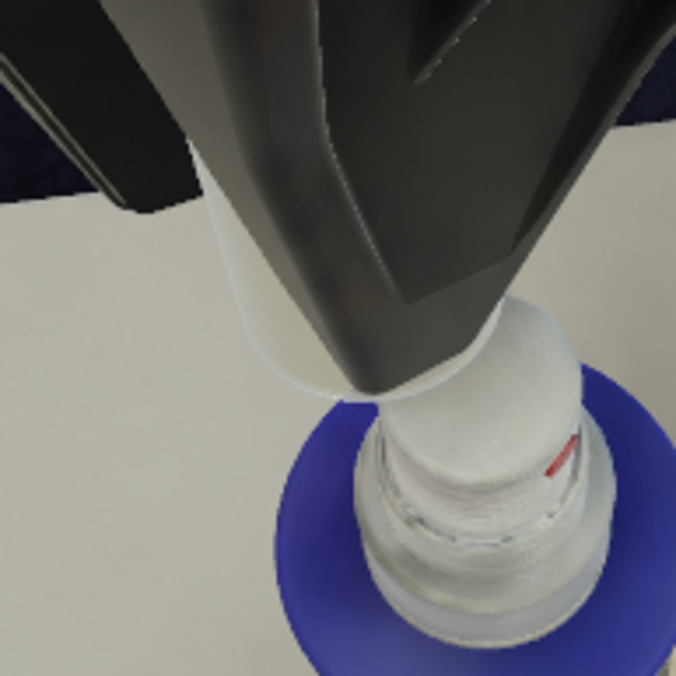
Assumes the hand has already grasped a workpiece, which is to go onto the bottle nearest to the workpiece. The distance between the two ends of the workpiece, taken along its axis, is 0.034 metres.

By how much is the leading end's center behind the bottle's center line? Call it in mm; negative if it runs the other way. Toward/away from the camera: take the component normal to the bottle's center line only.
+9.0
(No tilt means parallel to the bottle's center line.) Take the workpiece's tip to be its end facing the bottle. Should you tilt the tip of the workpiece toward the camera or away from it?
away
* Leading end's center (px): [370, 285]
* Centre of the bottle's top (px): [478, 382]
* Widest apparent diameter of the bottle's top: 208 px
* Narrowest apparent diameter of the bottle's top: 194 px
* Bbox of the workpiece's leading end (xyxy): [238, 177, 504, 403]
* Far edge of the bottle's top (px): [462, 287]
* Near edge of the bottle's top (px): [495, 481]
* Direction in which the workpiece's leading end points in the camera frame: [0.04, 0.42, 0.91]
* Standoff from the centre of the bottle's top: 2.7 mm
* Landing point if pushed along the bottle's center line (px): [373, 299]
